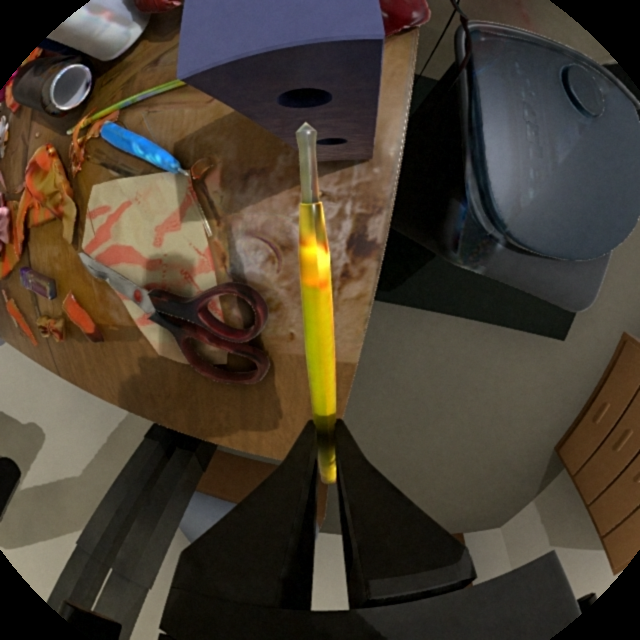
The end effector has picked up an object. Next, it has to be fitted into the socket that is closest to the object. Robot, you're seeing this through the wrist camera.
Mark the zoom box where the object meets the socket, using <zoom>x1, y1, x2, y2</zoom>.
<zoom>180, 10, 410, 240</zoom>
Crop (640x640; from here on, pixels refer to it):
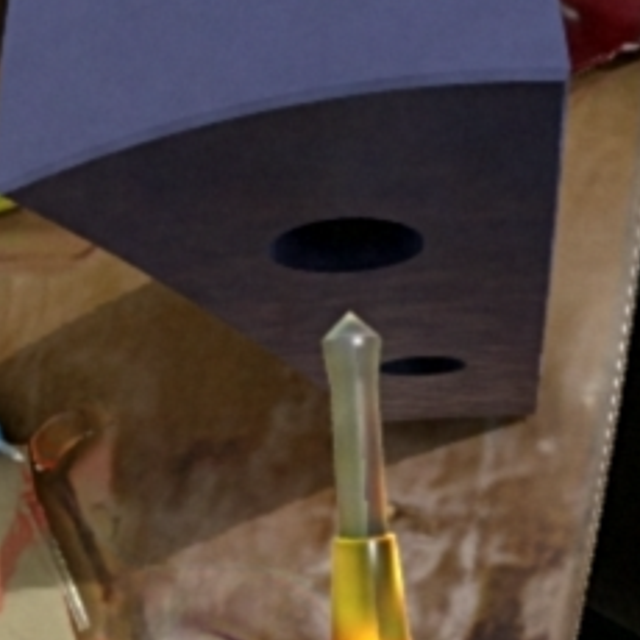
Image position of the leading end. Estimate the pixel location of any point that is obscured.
[349, 311]
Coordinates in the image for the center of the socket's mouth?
[346, 247]
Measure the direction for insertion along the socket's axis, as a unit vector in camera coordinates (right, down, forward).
[-0.05, -0.91, -0.41]
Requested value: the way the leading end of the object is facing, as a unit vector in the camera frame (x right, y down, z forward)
[-0.05, -0.84, -0.55]
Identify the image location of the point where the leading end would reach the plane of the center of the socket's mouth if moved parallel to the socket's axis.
[344, 235]
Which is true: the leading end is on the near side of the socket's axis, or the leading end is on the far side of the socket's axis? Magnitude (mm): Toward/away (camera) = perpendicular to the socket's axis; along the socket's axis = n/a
2.8 mm to the near side
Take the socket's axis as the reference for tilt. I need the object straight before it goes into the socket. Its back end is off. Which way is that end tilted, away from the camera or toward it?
Away from the camera.
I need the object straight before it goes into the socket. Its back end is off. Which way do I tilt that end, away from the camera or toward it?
Toward the camera.
